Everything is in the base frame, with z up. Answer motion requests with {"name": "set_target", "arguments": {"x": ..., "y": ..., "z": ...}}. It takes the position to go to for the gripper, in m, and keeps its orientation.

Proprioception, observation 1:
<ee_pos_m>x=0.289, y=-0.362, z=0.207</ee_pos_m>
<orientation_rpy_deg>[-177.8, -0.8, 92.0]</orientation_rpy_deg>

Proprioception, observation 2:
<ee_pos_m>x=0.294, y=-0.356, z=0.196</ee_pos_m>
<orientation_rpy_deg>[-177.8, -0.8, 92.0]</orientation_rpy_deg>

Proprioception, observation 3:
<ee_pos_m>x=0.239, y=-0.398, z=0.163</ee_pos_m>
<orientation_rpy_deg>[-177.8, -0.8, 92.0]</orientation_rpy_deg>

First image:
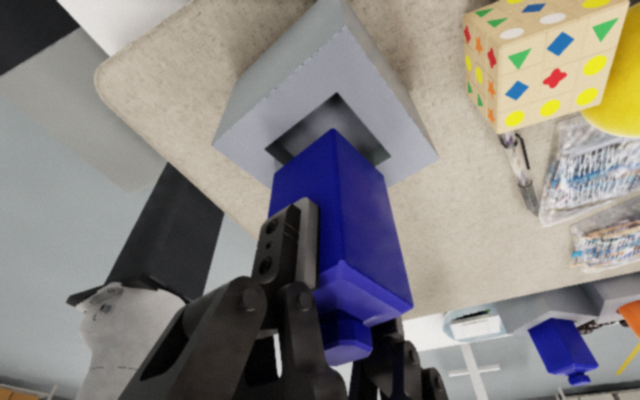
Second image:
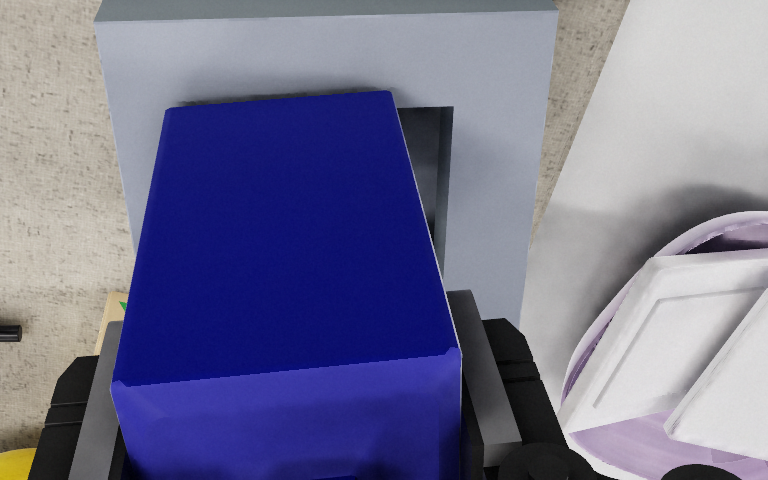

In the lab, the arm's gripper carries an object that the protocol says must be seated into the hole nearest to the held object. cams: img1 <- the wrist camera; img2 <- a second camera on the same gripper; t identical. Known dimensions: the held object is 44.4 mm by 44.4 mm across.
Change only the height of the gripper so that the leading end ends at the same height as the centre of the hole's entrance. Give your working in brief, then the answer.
Now at x=0.239, y=-0.398, z=0.163
Move by x=0.000, y=0.000, z=-0.004
x: 0.239 + 0.000 = 0.239
y: -0.398 + 0.000 = -0.398
z: 0.163 - 0.004 = 0.159
Answer: {"name": "set_target", "arguments": {"x": 0.239, "y": -0.398, "z": 0.159}}
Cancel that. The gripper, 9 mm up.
{"name": "set_target", "arguments": {"x": 0.239, "y": -0.398, "z": 0.172}}
